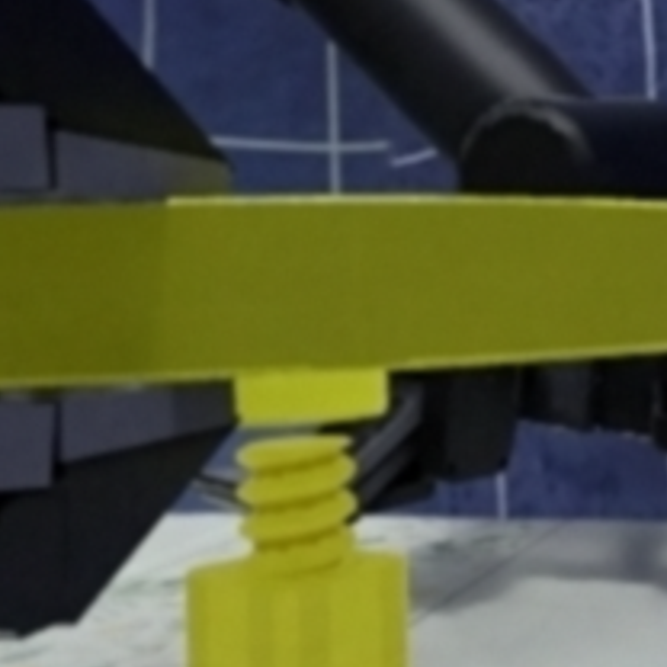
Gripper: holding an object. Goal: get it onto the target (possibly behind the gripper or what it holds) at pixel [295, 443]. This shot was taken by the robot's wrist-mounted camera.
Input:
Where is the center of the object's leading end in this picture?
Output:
(276, 416)
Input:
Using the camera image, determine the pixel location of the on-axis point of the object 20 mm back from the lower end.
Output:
(274, 311)
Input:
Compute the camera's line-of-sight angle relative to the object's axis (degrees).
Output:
85
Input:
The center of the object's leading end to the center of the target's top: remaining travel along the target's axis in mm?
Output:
5 mm
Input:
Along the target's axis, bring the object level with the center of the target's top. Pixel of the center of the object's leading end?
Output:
(276, 445)
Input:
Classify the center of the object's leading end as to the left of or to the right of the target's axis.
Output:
left
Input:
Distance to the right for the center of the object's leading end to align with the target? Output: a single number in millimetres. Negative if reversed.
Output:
4
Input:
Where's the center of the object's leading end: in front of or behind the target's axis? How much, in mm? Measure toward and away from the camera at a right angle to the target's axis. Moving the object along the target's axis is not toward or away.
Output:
Unclear from this view: probably between 15 mm in front and 6 mm behind. A closer look or another angle would help.
